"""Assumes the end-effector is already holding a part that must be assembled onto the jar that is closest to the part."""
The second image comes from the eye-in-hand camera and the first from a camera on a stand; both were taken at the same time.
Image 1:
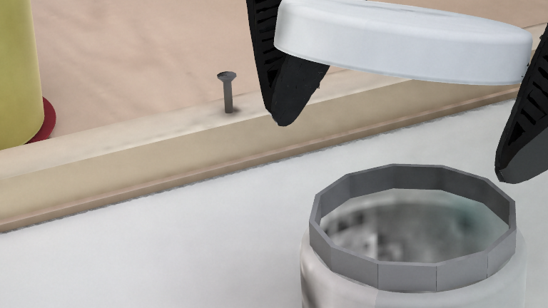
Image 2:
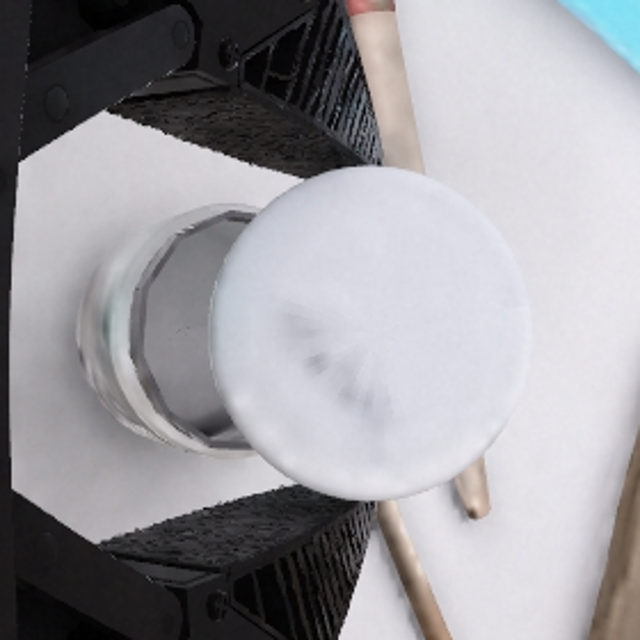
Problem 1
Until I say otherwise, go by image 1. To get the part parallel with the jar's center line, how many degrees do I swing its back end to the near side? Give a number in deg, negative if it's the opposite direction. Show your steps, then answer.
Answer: If it were straight, the part would be seen about 67° from end-on
It's seen about 83° from end-on
Its back end leans 83 - 67 = 16° to the far side, so its leading end points to the near side
So: 16
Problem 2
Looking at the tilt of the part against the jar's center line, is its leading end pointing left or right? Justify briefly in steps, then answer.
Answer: Leading end at [399, 60]
10 mm back along its center line: [405, 17]
If it were straight, that would be at [399, 20]
The difference has a component of 6.0 px right
At about 4.34 px/mm, that's 6.0 / 4.34 = 1.4 mm
Its back end leans asin(1.4 / 10) = 8° that way, so its leading end points left
So: left
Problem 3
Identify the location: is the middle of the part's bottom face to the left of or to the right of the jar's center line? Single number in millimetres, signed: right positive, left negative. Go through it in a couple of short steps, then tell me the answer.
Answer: Leading end at [399, 60], jar at [412, 210]
Gap along the axis ≈ 43.8 mm
Pushed straight on, it lands at [398, 221]
Its miss has a component of 14.0 px left
Scale that way ≈ 3.99 px/mm
Offset = 14.0 / 3.99 = 3.5 mm
So: -3.5
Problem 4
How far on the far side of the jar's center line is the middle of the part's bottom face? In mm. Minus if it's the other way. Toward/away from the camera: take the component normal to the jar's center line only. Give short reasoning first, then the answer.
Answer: Image 1: leading end at [399, 60], jar at [412, 210]
Image 2: leading end at [366, 333], jar at [249, 331]
Let g be the gap along the axis, d the offset away from image 1's camera, and s the offset to the right in image 1
s ≈ -3.5 mm
In image 1 it looks 35.3 mm out along the axis: 0.87 g + 0.5 d = 35.3
In image 2 it looks 22.0 mm out along the axis: 0.36 g - 0.82 d - 0.44 s = 22.0
Solving: g = 43.9 mm, d = -5.7 mm
So: -5.7
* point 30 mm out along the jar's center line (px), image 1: [413, 103]
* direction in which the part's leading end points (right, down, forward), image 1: [-0.12, 0.97, 0.21]
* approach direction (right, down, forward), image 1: [0.04, 0.89, 0.45]
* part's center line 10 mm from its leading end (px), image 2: [377, 333]
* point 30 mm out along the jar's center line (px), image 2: [304, 330]
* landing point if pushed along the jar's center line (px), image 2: [275, 333]
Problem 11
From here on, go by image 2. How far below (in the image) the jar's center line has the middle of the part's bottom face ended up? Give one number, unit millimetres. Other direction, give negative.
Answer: 0.5
